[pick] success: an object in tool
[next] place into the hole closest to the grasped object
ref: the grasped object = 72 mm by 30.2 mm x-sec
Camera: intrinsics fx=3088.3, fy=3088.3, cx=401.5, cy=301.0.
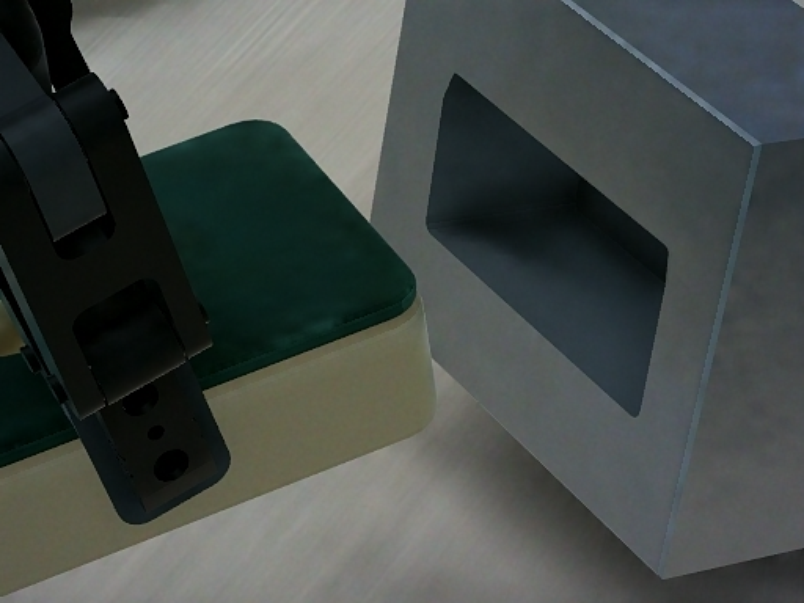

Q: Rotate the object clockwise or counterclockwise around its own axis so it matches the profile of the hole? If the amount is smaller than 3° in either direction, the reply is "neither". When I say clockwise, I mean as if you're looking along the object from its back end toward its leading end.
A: neither
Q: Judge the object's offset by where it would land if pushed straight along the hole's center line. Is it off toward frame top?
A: Yes
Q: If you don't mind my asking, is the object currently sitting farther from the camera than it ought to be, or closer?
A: farther
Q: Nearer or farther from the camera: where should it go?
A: nearer
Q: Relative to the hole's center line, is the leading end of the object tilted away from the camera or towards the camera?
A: Towards
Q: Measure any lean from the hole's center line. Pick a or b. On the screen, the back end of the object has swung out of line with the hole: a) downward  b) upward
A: a
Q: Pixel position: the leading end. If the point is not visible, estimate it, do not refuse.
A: x=360, y=257
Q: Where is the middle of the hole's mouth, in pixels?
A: x=540, y=238
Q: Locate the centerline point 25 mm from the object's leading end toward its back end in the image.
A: x=238, y=302
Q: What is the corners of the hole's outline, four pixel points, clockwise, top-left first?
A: x=449, y=67, x=674, y=252, x=637, y=421, x=421, y=226
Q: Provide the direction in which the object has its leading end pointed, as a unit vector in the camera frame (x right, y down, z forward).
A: [0.89, -0.34, 0.31]
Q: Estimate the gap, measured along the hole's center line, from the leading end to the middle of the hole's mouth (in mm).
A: 32
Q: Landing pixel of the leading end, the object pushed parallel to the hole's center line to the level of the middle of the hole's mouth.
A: x=502, y=236
